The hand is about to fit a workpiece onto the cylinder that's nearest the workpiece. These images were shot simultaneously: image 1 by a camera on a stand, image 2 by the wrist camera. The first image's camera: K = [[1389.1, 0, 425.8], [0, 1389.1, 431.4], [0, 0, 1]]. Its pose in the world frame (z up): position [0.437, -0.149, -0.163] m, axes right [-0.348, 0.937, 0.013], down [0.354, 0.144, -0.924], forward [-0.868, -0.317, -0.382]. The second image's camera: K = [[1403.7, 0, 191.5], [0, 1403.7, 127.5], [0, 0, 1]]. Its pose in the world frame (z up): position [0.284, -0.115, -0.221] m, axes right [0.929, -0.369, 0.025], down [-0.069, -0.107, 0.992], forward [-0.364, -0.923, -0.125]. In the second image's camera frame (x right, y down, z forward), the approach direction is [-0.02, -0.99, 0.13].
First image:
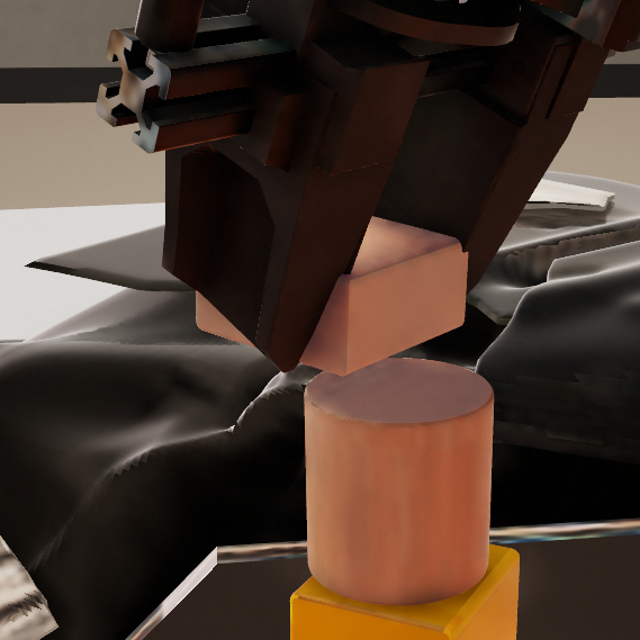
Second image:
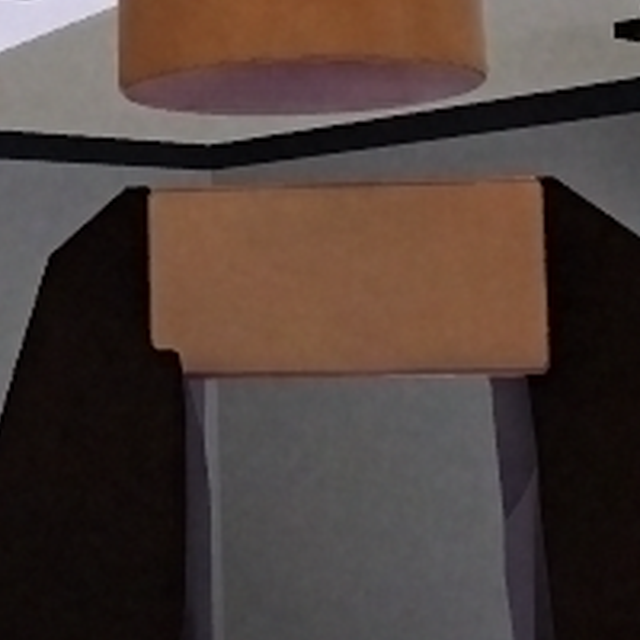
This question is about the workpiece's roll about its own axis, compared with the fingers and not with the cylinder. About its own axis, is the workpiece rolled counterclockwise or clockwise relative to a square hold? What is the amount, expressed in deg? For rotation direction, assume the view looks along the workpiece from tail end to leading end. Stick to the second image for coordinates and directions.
Counterclockwise, 2°

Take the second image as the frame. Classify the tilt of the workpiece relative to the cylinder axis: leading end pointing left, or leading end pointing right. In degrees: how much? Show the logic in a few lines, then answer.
Leading end at [342, 202]
10 mm back along its center line: [346, 320]
If it were straight, that would be at [346, 320]
The difference has a component of 0.8 px left
At about 11.85 px/mm, that's 0.8 / 11.85 = 0.1 mm
Its tail end leans asin(0.1 / 10) = 1° that way, so its leading end points right
Answer: Right, 1°

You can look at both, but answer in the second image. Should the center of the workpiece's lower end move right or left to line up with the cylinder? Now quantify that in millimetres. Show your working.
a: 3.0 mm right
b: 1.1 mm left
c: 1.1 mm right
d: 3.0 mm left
Leading end at [342, 202], cylinder at [302, 92]
Gap along the axis ≈ 8.1 mm
Pushed straight on, it lands at [338, 109]
Its miss has a component of 36.0 px right
Scale that way ≈ 12.11 px/mm
Offset = 36.0 / 12.11 = 3.0 mm
Answer: d

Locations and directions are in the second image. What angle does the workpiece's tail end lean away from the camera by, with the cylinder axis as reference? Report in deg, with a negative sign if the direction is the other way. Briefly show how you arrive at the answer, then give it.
If it were straight, the workpiece would be seen about 86° from end-on
It's seen about 83° from end-on
Its tail end leans 86 - 83 = 3° toward the camera, so its leading end points away from the camera
Answer: -3

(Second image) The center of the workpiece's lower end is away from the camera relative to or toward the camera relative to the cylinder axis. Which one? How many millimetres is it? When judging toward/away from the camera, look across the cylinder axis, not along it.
Away, 10.8 mm
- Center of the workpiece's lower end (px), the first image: [331, 328]
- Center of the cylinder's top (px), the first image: [399, 388]
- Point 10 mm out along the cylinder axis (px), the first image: [399, 325]
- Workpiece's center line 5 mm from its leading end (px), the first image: [332, 297]
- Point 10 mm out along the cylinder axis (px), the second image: [306, 218]
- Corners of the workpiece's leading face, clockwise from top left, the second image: [145, 185], [542, 174], [501, 216], [189, 224]
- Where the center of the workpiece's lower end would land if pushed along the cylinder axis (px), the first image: [332, 377]
